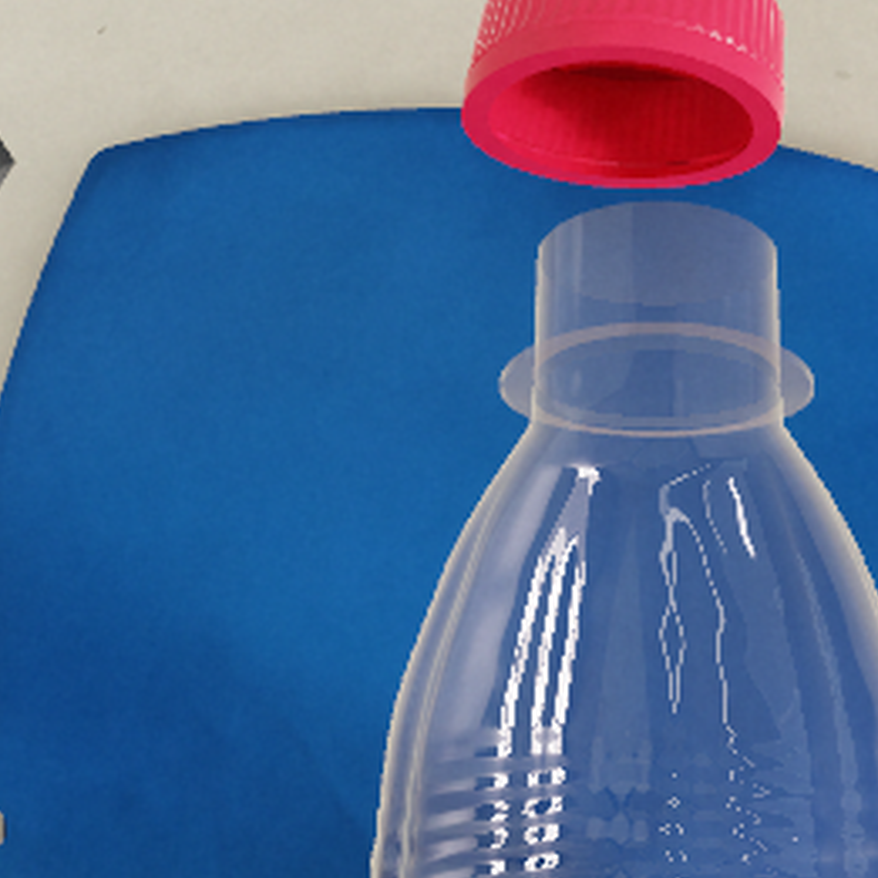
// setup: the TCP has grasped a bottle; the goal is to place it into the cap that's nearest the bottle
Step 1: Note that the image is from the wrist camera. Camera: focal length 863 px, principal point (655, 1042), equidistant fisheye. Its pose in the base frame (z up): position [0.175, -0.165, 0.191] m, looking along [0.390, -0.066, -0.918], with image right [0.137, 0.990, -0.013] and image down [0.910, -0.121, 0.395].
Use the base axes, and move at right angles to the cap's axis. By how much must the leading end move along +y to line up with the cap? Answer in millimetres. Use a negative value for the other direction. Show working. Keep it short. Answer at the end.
Move right ≈ -5.2 mm, along [0.21, 0.97, -0.08]
Move to the far side ≈ -9.0 mm, along [-0.11, -0.06, -0.99]
y: -5.2 × 0.97 + -9.0 × -0.06 = -4.5 mm
Final answer: -4.5
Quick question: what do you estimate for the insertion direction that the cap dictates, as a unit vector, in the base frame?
[-0.97, 0.21, 0.09]
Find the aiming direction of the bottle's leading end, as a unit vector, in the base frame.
[-0.99, 0.14, -0.02]
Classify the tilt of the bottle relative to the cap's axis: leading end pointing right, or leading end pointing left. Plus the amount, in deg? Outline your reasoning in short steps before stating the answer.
Leading end at (657, 258)
50 mm back along its center line: (655, 685)
If it were straight, that would be at (621, 683)
The difference has a component of 31.7 px right
At about 9.44 px/mm, that's 31.7 / 9.44 = 3.4 mm
Its rear end leans asin(3.4 / 50) = 4° that way, so its leading end points left
Final answer: left, 4°
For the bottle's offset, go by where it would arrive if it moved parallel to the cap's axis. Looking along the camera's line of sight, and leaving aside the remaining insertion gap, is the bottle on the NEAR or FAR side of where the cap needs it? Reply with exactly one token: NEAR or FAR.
FAR
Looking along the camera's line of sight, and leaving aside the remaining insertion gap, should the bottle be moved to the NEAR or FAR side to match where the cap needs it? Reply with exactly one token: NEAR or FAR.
NEAR
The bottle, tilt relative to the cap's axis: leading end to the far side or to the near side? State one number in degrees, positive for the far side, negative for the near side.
7
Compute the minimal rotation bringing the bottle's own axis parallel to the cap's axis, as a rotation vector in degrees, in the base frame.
[1, 6, -4]
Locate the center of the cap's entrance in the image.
(620, 125)
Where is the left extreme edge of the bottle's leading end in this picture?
(538, 258)
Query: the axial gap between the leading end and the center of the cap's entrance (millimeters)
12.9 mm
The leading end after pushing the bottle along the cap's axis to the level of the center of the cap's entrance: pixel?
(666, 166)
